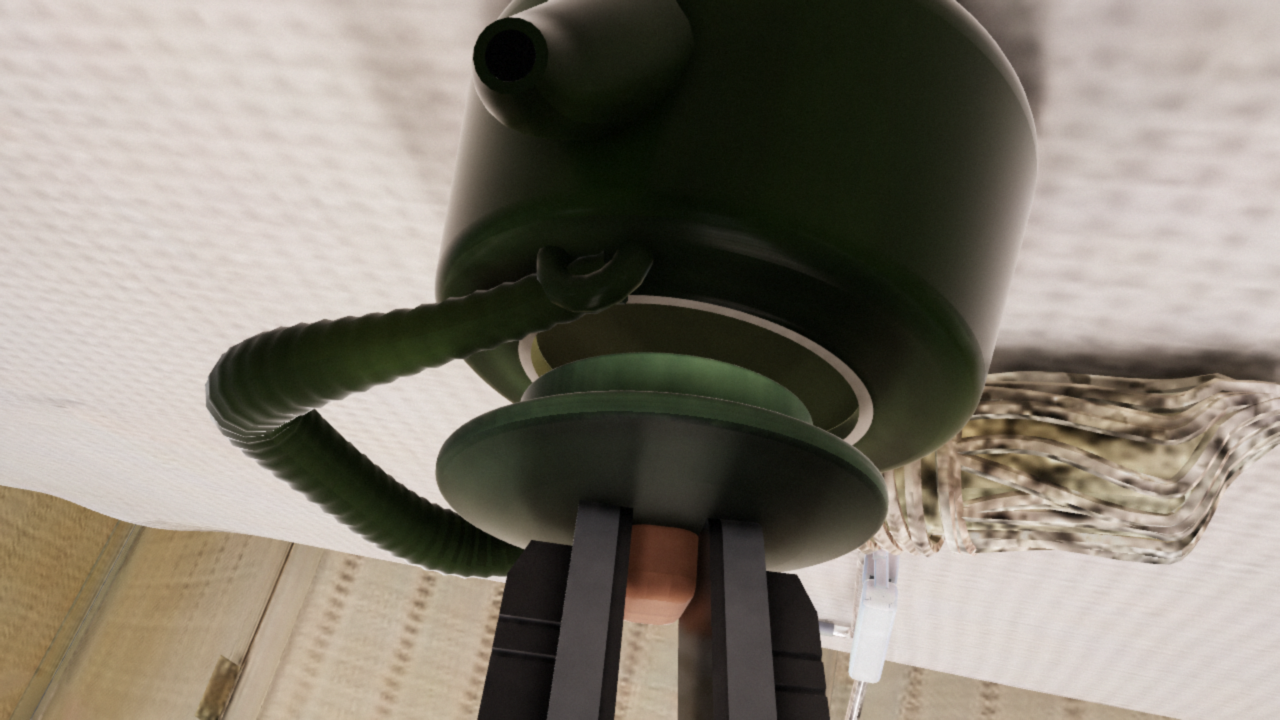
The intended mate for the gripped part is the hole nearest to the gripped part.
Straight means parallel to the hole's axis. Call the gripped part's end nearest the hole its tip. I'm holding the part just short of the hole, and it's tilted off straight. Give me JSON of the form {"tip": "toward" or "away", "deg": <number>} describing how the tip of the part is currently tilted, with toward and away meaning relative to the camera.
{"tip": "away", "deg": 2.9}
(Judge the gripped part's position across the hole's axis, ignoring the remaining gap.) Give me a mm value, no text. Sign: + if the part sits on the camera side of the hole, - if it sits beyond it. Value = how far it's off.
9.8
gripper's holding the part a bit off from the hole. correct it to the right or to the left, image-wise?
to the right
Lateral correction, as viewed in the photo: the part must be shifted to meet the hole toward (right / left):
Right
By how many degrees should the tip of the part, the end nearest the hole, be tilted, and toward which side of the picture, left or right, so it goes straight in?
7.6° to the right
